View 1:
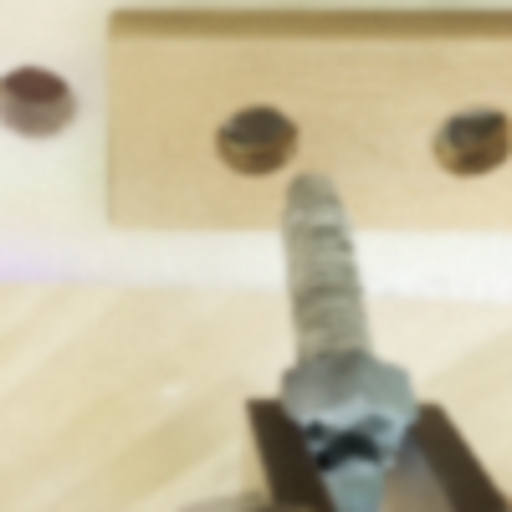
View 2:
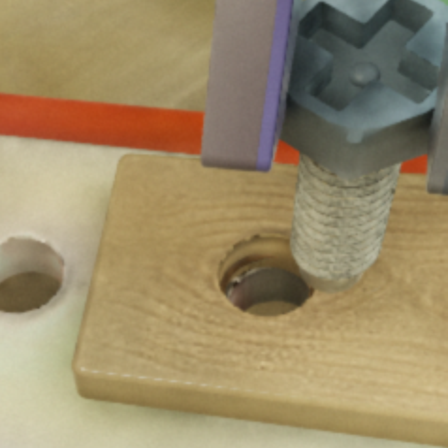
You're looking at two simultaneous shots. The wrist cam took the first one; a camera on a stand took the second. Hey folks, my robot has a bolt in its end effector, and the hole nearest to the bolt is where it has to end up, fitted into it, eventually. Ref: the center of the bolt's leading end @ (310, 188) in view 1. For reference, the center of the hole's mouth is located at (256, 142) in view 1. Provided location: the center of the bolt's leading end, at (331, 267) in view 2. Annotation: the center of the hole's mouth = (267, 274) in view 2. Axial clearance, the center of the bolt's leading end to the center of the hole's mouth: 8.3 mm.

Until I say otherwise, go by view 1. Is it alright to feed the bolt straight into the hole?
Not yet. Swing the bolt's back end 6.3° to the near side, pivoting on its leading end. Shift the bolt 7.9 mm left and 4.6 mm to the near side. Then slide it straight in.
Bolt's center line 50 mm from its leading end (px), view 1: (346, 438)
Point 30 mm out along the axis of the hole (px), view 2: (272, 148)
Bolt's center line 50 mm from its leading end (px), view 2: (366, 55)
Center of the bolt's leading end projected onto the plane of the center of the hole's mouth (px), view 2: (327, 298)
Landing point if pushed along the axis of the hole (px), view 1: (306, 157)
